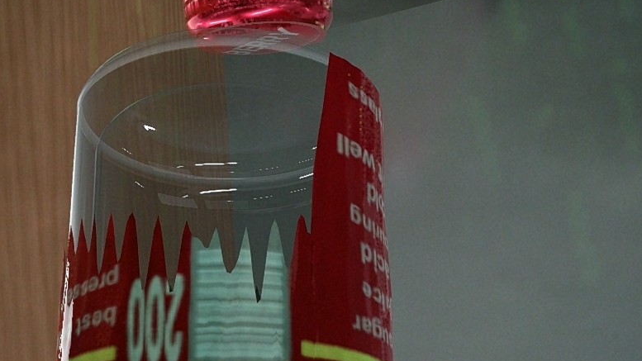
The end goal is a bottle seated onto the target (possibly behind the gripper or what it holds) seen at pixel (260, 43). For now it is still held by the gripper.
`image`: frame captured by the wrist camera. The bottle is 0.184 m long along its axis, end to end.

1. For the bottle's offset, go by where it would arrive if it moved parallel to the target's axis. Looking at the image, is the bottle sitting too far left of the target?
Yes

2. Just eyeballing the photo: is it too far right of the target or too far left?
It's too far left.

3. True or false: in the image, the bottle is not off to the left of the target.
False

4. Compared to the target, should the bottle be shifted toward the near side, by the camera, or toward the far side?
Toward the far side, 5.1 mm.

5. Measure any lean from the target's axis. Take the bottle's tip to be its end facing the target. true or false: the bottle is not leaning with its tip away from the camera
false

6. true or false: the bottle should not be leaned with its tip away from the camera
true

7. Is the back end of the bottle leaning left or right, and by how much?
Left, 3.7°

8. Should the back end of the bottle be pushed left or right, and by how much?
Right, 3.7°
